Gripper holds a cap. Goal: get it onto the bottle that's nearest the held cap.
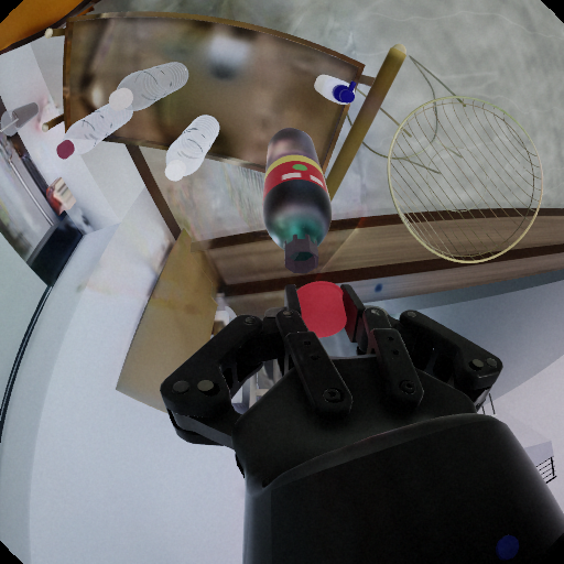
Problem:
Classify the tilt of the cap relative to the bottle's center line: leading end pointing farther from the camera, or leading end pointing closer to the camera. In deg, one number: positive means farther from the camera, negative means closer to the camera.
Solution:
4
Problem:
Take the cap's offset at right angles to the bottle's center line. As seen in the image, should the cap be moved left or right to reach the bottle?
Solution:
Left
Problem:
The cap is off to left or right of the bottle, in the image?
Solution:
Right
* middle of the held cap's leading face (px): (318, 298)
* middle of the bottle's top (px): (301, 262)
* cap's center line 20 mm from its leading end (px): (322, 324)
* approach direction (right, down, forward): [-0.02, -0.77, 0.63]
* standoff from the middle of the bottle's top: 33.7 mm
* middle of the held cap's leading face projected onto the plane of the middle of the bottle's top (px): (313, 260)
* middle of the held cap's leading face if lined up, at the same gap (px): (305, 300)
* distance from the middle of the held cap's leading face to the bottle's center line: 8.5 mm
